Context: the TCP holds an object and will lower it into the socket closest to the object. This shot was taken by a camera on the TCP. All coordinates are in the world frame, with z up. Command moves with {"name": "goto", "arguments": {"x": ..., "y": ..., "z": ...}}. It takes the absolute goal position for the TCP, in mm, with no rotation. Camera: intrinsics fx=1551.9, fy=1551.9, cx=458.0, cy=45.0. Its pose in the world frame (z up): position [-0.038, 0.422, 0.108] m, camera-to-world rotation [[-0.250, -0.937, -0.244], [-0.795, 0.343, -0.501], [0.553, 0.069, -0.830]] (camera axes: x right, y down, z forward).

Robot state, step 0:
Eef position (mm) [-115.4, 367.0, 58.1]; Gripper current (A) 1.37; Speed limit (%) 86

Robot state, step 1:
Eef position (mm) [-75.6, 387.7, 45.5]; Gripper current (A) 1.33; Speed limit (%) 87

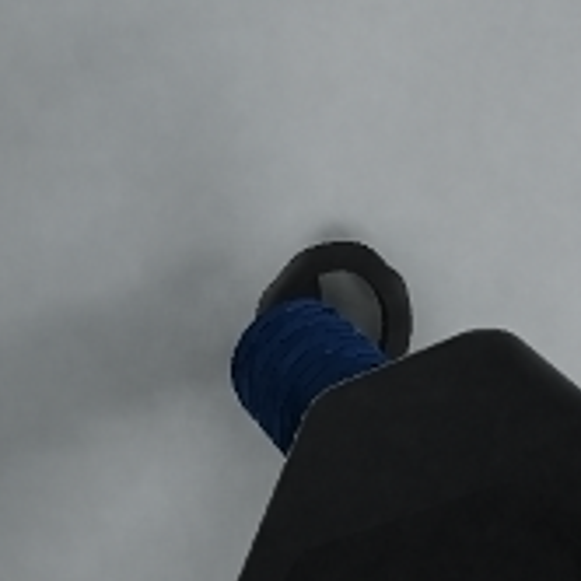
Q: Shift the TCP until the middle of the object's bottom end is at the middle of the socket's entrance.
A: {"name": "goto", "arguments": {"x": -79.2, "y": 381.0, "z": 37.7}}
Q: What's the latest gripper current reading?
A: 1.33 A
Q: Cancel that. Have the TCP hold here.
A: {"name": "goto", "arguments": {"x": -75.6, "y": 387.7, "z": 45.5}}
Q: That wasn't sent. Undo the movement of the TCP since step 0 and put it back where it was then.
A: {"name": "goto", "arguments": {"x": -115.4, "y": 367.0, "z": 58.1}}
